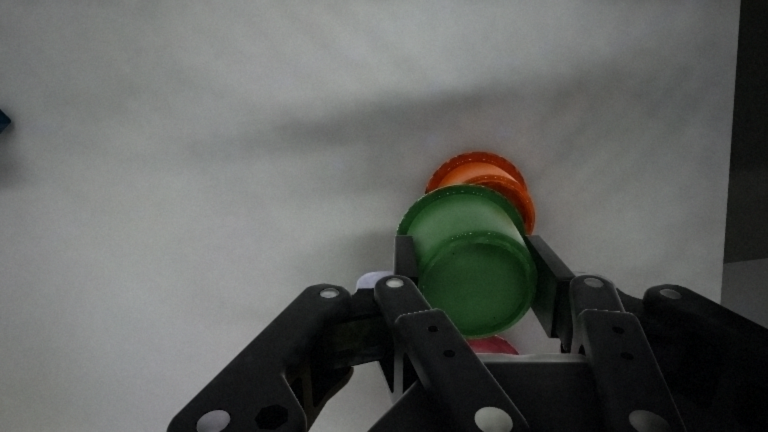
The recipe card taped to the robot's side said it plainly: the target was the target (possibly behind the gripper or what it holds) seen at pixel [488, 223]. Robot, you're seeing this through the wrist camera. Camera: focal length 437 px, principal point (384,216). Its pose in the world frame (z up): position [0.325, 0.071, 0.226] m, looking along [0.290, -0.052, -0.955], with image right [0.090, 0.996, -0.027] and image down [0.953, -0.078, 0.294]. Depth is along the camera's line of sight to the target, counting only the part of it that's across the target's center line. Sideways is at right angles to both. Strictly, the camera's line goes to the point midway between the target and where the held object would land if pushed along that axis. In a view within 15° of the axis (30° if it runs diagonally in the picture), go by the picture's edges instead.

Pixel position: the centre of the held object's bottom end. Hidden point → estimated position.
(459,245)
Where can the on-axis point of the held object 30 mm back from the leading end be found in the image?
(472,281)
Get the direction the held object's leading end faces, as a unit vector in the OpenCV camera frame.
[0.01, -0.37, 0.93]
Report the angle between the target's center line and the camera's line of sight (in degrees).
21 degrees
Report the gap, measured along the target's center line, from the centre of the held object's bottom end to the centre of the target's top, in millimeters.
4.6 mm
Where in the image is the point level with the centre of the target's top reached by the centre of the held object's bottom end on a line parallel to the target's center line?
(458,241)
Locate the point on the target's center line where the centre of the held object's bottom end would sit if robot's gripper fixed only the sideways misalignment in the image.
(490,226)
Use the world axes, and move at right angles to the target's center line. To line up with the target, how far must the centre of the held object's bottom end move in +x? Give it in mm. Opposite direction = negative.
-7.1
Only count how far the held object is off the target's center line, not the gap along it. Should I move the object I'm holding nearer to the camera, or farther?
I should move it nearer.
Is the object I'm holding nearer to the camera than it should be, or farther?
It's farther than it should be.
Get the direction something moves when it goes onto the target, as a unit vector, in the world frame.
[0.00, 0.00, -1.00]
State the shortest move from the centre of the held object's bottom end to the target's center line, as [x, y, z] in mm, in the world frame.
[-7.1, 13.0, 0.0]
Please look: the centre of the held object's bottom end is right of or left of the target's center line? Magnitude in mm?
left, 14.8 mm
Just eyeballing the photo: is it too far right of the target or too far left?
It's too far left.
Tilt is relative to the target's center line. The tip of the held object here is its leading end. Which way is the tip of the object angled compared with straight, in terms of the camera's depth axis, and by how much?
Toward the camera, 4°
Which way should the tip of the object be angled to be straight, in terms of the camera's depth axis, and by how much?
Away from the camera, 4°
